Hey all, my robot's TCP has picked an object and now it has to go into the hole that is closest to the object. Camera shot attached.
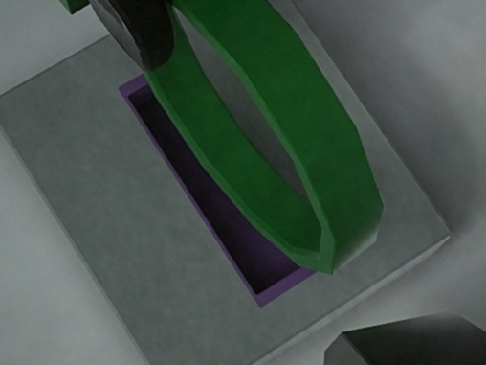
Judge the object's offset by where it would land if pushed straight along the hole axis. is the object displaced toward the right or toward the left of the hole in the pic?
toward the right
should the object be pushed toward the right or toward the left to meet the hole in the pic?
toward the left
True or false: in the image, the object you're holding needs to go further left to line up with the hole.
True
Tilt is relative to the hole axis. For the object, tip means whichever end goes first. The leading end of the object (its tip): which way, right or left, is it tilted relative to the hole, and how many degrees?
Right, 4°
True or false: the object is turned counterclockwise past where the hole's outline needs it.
True
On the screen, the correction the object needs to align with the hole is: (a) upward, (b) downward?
(a) upward
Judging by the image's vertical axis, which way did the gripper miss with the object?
Down
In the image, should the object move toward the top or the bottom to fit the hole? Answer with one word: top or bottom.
top
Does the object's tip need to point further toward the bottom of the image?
No
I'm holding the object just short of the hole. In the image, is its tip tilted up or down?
Down
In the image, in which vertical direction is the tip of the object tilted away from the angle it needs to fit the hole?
Down
